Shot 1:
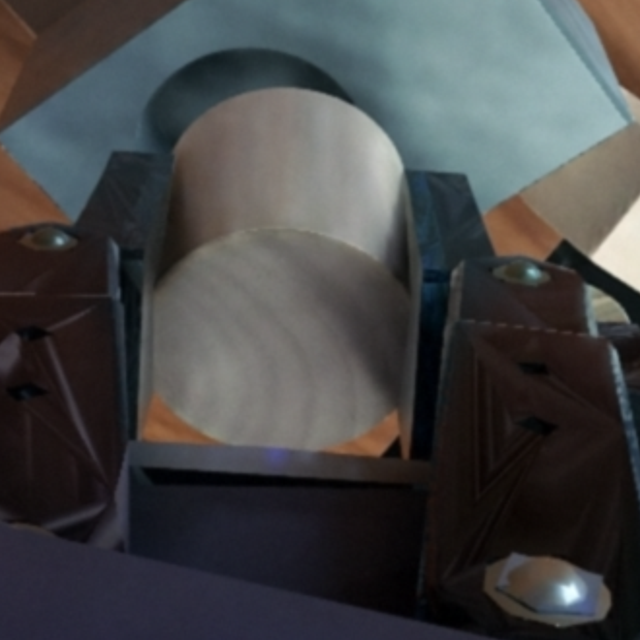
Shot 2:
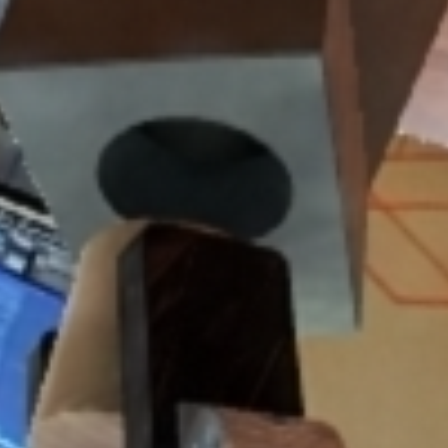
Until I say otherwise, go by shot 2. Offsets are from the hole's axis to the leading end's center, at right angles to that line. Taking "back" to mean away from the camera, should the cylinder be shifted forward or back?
forward

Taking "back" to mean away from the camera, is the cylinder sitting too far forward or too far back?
too far back

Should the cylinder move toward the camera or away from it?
toward

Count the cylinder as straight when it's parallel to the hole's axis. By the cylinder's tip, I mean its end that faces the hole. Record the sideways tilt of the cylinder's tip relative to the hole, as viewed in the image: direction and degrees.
Right, 3°
